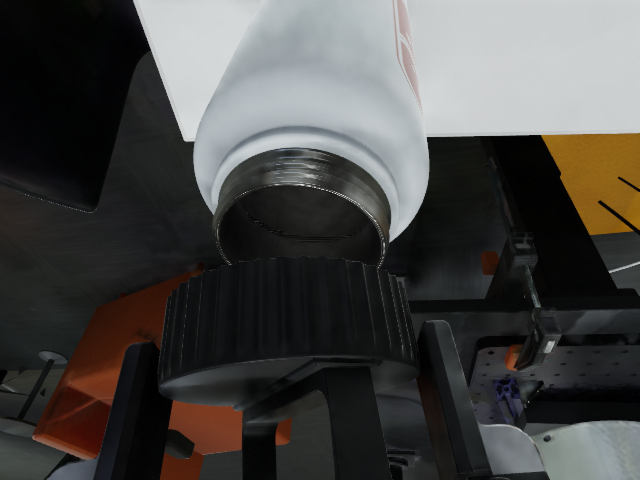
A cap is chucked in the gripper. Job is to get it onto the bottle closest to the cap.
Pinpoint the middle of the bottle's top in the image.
(299, 249)
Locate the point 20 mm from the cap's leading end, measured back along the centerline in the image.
(291, 375)
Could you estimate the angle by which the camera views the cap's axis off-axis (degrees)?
70
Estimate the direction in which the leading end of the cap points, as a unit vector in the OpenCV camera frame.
[-0.07, -0.88, 0.47]
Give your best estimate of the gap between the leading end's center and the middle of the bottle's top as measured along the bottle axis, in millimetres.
22.9
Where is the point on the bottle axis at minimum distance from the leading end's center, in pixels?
(290, 307)
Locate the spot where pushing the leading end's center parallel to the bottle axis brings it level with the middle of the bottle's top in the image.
(297, 248)
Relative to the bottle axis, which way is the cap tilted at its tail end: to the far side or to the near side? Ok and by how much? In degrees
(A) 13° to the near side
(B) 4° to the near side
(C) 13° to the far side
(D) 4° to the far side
C
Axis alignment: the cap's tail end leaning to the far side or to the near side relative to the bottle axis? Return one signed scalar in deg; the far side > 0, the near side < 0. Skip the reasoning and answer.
+13
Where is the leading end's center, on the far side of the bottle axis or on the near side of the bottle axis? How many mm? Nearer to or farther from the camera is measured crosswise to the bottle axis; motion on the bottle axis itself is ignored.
0.5 mm to the near side
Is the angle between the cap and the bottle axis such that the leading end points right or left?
left
